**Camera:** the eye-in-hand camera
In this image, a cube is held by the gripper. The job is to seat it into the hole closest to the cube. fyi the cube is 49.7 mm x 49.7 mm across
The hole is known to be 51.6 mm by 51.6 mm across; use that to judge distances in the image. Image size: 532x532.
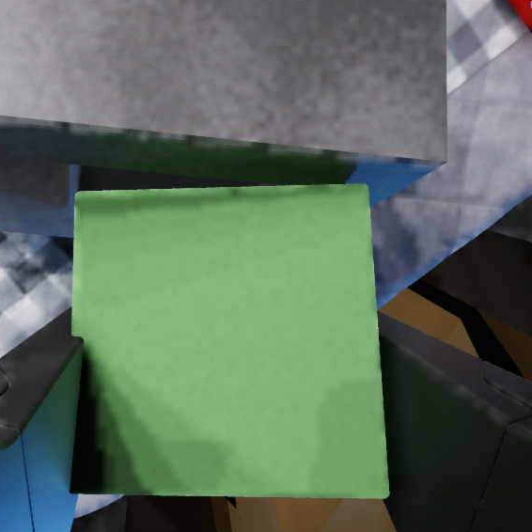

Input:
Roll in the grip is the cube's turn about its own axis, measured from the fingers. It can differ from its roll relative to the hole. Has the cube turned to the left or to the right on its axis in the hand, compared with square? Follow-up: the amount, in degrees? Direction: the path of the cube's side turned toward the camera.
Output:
left, 6 degrees
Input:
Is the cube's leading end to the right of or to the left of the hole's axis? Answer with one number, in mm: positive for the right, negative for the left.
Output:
10
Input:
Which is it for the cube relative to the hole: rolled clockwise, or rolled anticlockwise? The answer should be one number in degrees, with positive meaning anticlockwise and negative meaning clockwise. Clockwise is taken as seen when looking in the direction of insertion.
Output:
8
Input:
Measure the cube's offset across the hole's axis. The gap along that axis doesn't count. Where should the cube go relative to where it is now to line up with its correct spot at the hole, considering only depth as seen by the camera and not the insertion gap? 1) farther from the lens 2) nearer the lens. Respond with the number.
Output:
1
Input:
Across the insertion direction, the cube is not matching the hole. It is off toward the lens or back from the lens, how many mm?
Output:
Toward the lens, 10 mm.
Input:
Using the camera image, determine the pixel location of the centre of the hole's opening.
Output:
[172, 210]
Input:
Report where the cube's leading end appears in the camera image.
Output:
[216, 221]
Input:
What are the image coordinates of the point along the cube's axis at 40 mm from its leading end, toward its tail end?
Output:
[220, 413]
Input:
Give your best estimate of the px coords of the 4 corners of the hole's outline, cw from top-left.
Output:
[44, 161], [318, 188], [255, 242], [74, 225]
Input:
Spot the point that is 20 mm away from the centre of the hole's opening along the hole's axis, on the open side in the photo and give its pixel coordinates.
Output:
[166, 294]
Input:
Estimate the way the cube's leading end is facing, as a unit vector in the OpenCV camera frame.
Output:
[-0.01, -0.99, 0.16]
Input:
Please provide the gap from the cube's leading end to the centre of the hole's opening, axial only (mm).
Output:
4 mm
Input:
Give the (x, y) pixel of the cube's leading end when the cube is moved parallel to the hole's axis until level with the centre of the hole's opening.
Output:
[218, 201]
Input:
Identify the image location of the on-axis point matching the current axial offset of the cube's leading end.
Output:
[171, 228]
